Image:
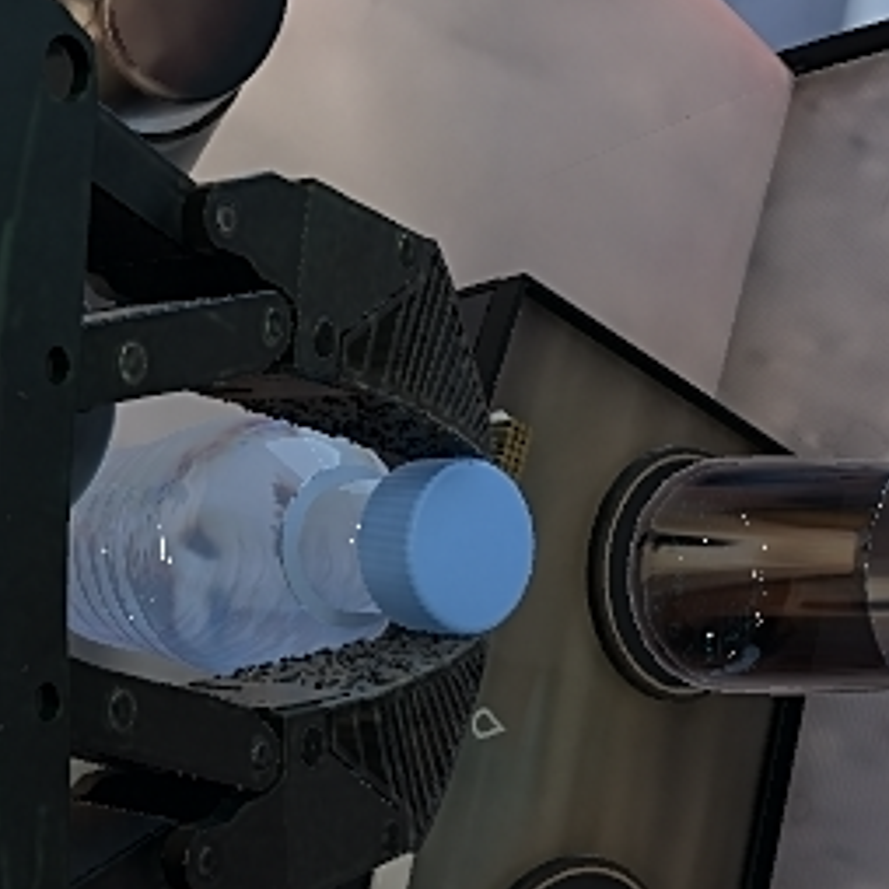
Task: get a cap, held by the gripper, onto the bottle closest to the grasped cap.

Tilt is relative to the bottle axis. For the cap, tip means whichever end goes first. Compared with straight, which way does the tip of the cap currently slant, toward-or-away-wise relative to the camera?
Toward the camera

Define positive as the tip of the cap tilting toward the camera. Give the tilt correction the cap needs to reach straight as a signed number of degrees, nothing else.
-5.6
